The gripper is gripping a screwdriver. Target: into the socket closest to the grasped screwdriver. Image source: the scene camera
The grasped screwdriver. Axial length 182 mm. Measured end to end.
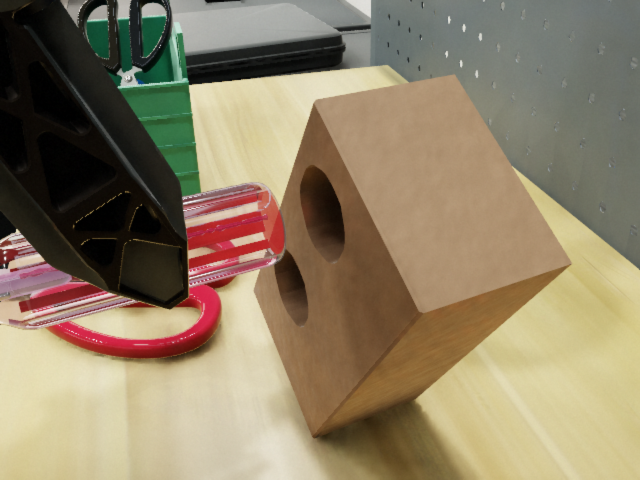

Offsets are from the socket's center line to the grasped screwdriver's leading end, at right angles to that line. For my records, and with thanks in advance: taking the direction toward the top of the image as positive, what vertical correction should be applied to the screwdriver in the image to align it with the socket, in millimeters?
-2 mm

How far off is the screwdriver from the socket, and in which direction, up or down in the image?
2 mm up

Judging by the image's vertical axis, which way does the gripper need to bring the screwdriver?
Down
